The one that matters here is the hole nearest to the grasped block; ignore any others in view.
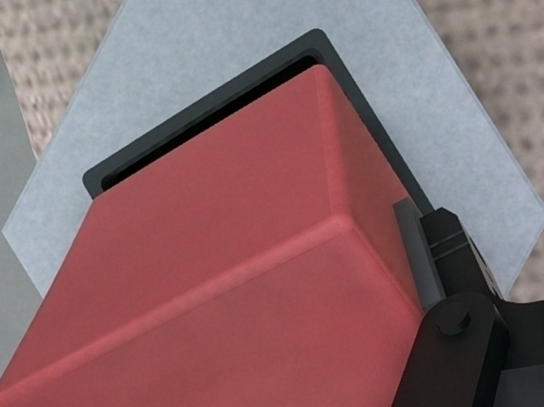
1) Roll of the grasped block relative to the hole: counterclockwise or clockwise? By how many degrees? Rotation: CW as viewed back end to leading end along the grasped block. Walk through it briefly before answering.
Across its leading end, its midline runs from [167, 294] to [395, 172]
Matched to the hole, that would run from [166, 293] to [396, 173]
So it's rolled about 1° counterclockwise
So: 1° counterclockwise

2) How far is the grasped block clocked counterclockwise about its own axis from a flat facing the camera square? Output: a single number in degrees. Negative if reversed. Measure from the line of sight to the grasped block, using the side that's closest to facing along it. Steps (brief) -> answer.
Across its leading end, its midline runs from [167, 294] to [395, 172]
Square to the camera, that would run from [141, 234] to [412, 238]
So it's rolled about 33° counterclockwise
So: 33

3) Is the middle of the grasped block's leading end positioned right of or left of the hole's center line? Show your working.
Leading end at [276, 236], hole at [272, 223]
Gap along the axis ≈ 21.1 mm
Pushed straight in, it lands at [275, 225]
Its miss has a component of 2.7 px right
Scale that way ≈ 3.42 px/mm
Offset = 2.7 / 3.42 = 0.8 mm
So: right

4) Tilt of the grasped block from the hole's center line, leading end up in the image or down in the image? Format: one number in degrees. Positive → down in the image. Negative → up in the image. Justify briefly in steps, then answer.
Leading end at [276, 236]
50 mm back along its center line: [274, 372]
If it were straight, that would be at [277, 275]
The difference has a component of 102.4 px down in the image
At about 5.1 px/mm, that's 102.4 / 5.1 = 20.1 mm
Its back end leans asin(20.1 / 50) = 24° that way, so its leading end points up in the image
So: -24

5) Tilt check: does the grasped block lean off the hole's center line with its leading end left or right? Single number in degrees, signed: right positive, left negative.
1

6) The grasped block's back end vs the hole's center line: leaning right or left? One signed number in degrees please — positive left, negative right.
1
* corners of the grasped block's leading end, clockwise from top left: [87, 199], [321, 58], [460, 272], [239, 379]
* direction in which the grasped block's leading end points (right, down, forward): [0.04, -0.41, 0.91]
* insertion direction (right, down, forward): [0.03, 0.00, 1.00]
